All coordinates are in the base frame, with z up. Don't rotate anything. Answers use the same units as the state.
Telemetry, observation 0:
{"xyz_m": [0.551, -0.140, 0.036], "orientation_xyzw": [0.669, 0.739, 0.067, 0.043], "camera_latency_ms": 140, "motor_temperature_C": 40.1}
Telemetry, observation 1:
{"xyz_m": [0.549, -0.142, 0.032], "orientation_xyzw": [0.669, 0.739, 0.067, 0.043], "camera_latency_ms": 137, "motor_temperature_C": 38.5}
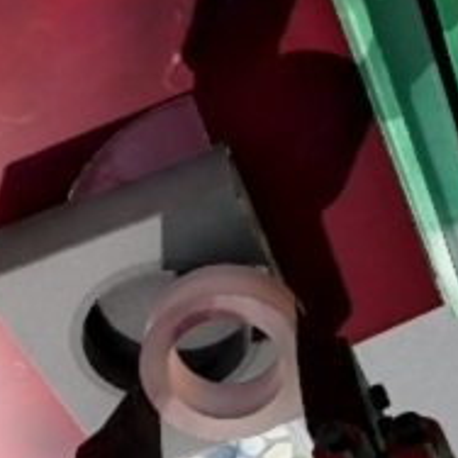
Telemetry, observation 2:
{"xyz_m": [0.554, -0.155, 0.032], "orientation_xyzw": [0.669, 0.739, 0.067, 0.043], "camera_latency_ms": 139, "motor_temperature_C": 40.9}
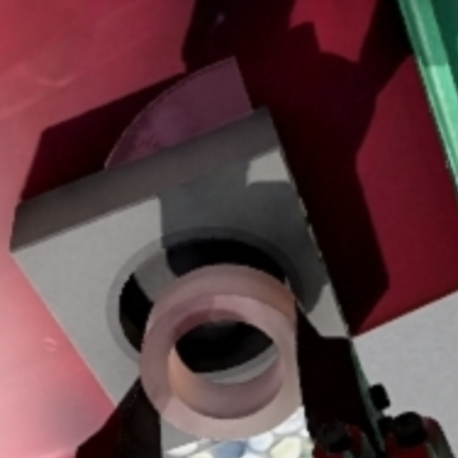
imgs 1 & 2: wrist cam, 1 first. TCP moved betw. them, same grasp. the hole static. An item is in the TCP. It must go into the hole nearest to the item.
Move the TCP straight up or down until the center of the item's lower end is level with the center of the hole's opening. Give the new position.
[0.554, -0.155, 0.025]
